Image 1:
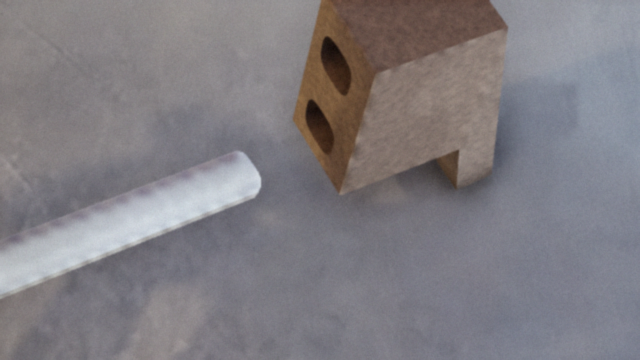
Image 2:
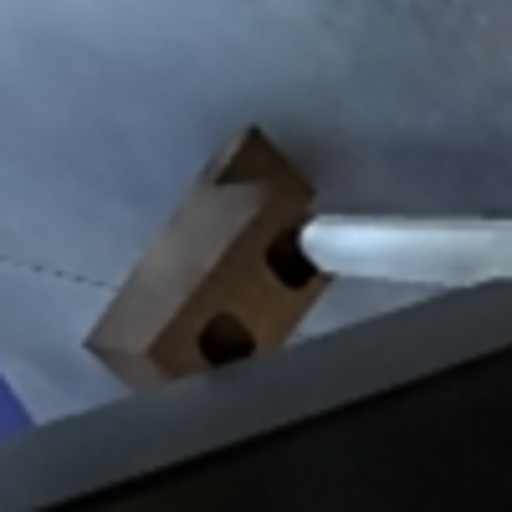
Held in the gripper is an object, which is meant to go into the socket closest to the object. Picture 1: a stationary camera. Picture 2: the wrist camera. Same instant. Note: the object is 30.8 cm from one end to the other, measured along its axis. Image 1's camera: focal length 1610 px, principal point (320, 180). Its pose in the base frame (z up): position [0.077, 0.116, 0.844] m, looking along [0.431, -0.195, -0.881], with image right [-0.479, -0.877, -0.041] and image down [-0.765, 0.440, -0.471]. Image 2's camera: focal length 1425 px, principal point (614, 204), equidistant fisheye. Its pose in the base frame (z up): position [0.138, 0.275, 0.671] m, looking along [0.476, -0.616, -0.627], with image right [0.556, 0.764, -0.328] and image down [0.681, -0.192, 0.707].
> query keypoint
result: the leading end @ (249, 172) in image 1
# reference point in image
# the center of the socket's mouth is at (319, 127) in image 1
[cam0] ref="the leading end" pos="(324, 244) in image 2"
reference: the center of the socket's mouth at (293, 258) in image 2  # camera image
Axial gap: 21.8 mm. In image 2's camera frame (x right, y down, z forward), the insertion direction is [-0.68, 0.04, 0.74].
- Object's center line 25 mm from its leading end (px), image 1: (156, 210)
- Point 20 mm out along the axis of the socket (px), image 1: (244, 154)
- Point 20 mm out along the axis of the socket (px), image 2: (342, 258)
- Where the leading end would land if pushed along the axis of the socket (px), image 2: (271, 246)
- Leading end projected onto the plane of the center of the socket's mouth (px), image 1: (331, 141)

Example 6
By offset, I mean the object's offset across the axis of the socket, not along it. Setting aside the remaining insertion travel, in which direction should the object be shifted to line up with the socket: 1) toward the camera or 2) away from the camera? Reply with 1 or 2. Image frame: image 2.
2

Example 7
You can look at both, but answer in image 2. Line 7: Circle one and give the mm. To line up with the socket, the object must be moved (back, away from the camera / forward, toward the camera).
Back, away from the camera, 5.1 mm

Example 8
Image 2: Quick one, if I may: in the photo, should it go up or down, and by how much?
Down, 2.7 mm

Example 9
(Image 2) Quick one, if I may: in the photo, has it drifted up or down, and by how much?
Up, 2.7 mm

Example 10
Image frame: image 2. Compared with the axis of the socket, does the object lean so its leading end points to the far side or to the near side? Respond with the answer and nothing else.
Far side

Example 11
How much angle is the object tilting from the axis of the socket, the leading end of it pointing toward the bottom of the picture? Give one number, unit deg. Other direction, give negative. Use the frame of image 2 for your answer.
-1
